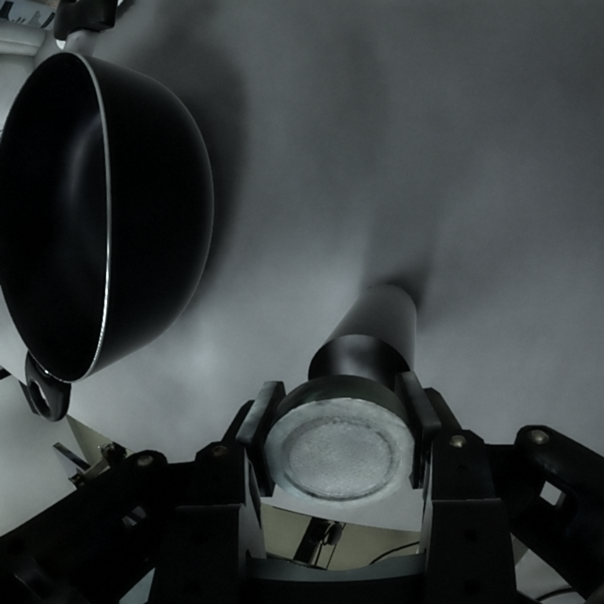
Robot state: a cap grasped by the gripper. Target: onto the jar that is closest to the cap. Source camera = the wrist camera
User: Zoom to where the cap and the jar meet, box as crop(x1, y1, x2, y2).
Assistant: crop(180, 250, 430, 500)
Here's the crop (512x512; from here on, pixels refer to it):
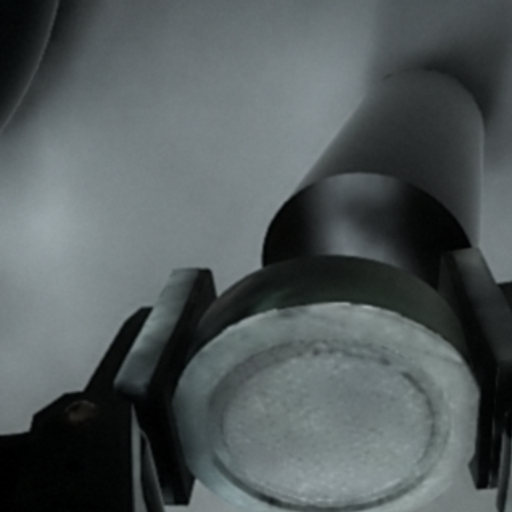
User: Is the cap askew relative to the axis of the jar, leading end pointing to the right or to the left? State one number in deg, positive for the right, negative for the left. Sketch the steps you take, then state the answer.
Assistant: Leading end at [328, 376]
10 mm back along its center line: [327, 422]
If it were straight, that would be at [309, 421]
The difference has a component of 16.7 px to the right
At about 7.56 px/mm, that's 16.7 / 7.56 = 2.2 mm
Its tail end leans asin(2.2 / 10) = 13° that way, so its leading end points to the left
Answer: -13
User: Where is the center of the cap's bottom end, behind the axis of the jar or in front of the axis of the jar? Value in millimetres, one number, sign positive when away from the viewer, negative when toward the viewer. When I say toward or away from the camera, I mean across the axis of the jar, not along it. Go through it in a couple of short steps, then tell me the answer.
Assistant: Leading end at [328, 376], jar at [366, 276]
Gap along the axis ≈ 28.8 mm
Pushed straight on, it lands at [367, 279]
Its miss has a component of 2.0 px away from the viewer
Scale that way ≈ 4.66 px/mm
Offset = 2.0 / 4.66 = 0.4 mm
Answer: +0.4
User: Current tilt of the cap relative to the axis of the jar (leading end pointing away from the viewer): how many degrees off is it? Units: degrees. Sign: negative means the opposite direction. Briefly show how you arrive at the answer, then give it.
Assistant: Leading end at [328, 376]
10 mm back along its center line: [327, 422]
If it were straight, that would be at [309, 421]
The difference has a component of 4.1 px toward the viewer
At about 5.23 px/mm, that's 4.1 / 5.23 = 0.8 mm
Its tail end leans asin(0.8 / 10) = 5° that way, so its leading end points away from the viewer
Answer: +5
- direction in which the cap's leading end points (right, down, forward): [0.12, -0.25, 0.96]
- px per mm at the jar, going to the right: 5.5
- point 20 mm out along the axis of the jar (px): [340, 339]
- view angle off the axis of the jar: 32 deg
